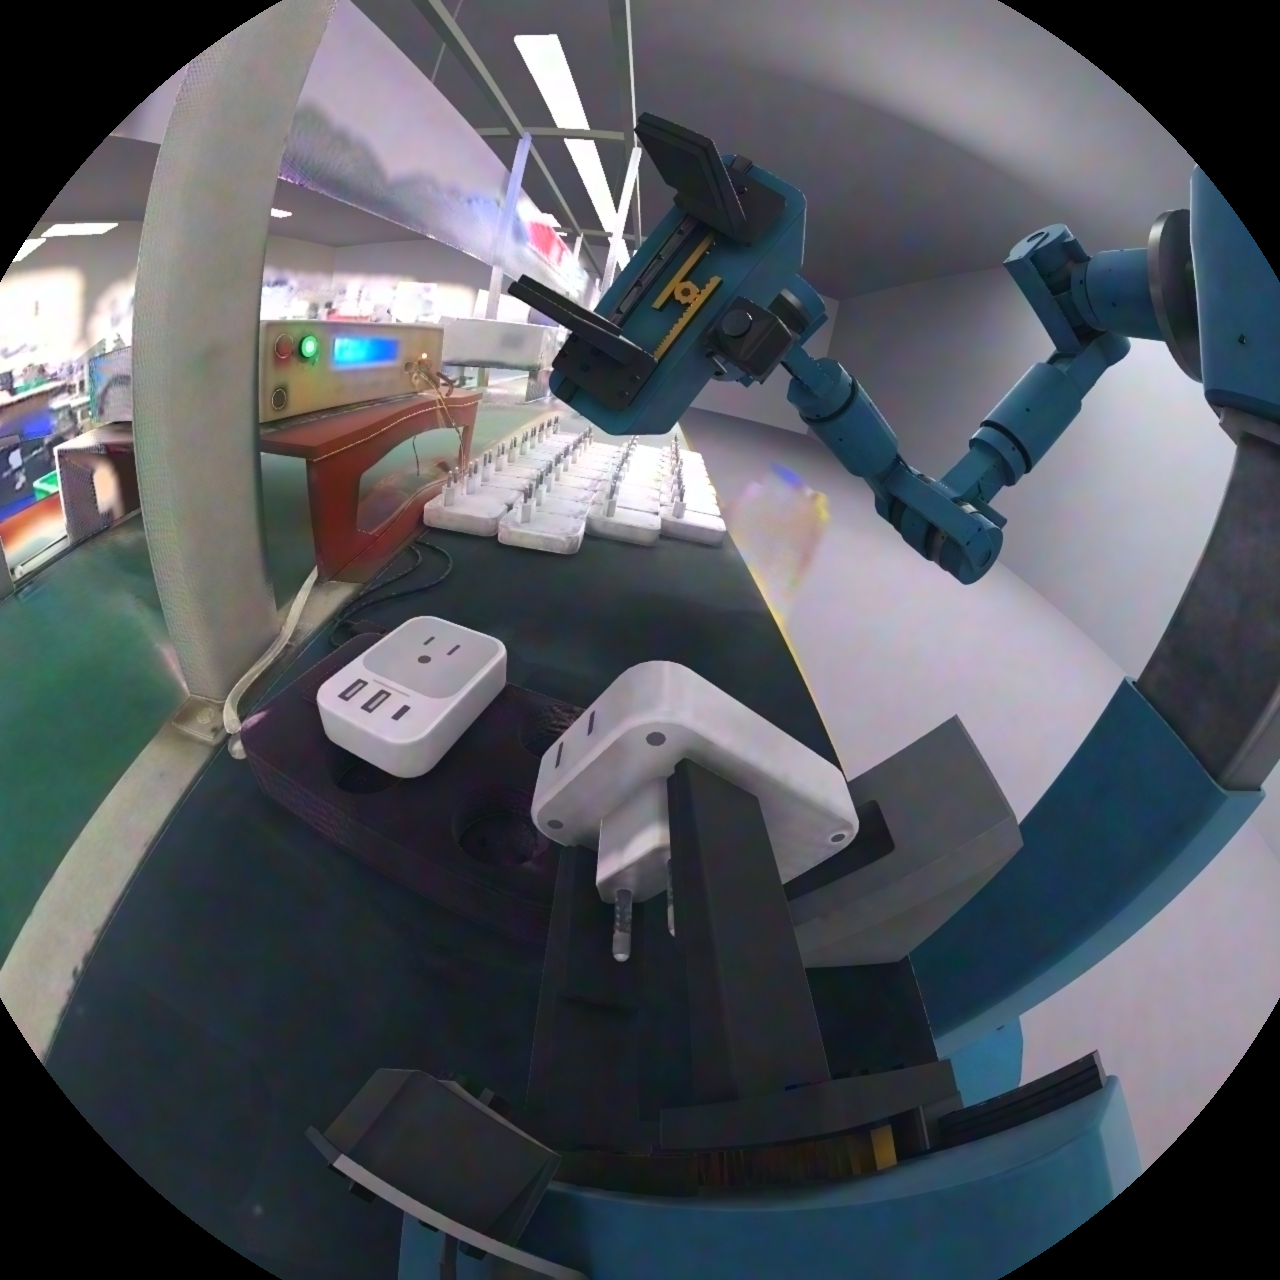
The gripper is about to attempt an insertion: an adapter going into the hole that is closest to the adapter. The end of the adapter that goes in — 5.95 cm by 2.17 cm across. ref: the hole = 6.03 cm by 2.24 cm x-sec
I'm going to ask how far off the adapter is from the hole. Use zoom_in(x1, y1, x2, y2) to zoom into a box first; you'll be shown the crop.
zoom_in(390, 570, 950, 1130)
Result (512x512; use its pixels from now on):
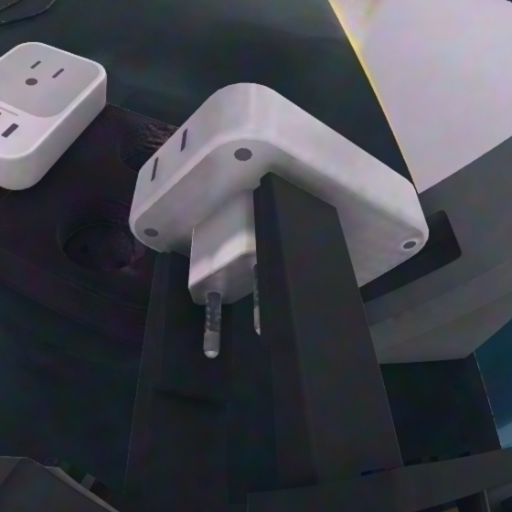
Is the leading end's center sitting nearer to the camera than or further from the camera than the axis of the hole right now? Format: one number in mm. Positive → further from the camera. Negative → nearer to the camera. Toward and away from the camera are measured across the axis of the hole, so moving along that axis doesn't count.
-1.8
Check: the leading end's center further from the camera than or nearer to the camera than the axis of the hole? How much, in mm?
1.8 mm nearer
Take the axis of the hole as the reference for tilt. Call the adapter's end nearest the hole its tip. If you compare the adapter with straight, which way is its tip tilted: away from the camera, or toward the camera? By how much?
Toward the camera, 11 degrees
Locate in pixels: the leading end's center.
(370, 256)
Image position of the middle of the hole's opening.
(384, 266)
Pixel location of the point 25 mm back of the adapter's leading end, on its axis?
(323, 234)
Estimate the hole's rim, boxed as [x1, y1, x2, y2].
[317, 207, 463, 318]
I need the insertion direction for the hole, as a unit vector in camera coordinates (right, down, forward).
[0.67, 0.56, 0.48]
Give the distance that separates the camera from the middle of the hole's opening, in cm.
18.8 cm
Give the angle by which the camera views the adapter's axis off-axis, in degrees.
44
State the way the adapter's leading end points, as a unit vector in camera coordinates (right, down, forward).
[0.79, 0.52, 0.33]
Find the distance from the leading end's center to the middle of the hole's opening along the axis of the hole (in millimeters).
15.9
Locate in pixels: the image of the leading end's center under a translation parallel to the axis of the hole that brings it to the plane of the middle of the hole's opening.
(388, 267)
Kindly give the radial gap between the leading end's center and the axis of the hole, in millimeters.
1.9
